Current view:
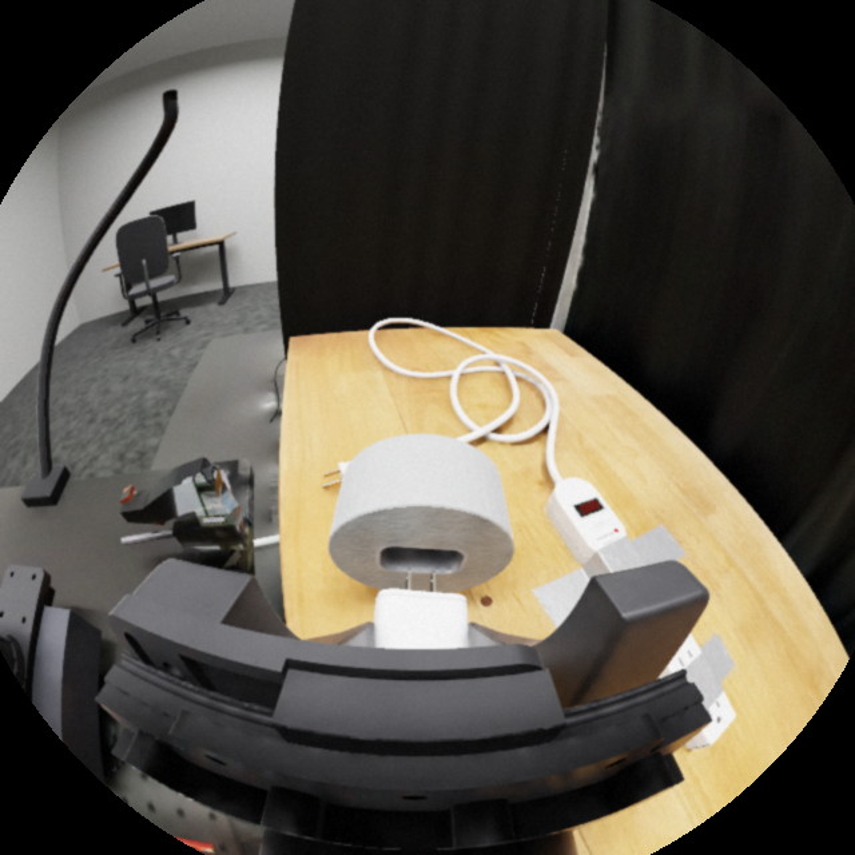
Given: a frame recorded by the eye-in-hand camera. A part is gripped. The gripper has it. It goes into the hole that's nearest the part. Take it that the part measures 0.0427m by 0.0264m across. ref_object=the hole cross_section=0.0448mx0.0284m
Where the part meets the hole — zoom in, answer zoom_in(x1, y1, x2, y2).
zoom_in(340, 470, 520, 650)
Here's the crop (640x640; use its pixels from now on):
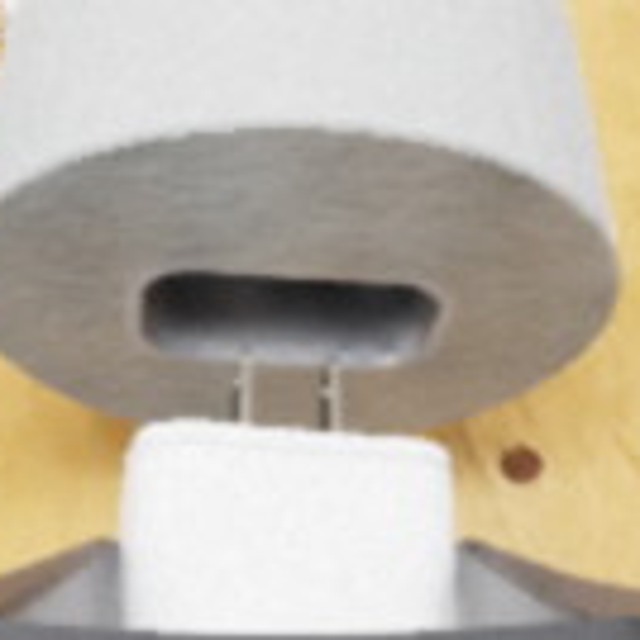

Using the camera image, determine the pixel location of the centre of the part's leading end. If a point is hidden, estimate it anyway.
[286, 360]

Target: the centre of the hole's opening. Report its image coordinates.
[287, 323]

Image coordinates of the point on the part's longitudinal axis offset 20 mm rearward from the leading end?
[285, 489]

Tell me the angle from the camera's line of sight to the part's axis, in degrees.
65.0

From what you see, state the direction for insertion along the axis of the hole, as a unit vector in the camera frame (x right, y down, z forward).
[0.00, -0.62, 0.78]

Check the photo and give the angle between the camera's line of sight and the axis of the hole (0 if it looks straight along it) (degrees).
61.7

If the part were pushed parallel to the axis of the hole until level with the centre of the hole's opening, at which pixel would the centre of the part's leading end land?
[287, 299]

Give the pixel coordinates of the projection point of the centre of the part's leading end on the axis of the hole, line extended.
[286, 383]

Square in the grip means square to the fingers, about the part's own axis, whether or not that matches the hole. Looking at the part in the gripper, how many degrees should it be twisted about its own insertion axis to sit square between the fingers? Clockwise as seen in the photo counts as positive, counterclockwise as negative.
-13.5°

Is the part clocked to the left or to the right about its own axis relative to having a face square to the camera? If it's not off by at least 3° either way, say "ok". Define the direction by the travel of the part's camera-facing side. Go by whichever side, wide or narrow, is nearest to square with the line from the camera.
Right

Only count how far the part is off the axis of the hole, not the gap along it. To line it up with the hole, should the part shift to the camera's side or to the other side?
the other side

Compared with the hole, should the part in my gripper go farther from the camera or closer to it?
It should go farther from the camera.

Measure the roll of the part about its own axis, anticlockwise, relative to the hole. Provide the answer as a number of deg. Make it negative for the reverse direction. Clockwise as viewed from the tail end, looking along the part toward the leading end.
-7.5

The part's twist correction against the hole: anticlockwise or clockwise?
The twist correction is anticlockwise.
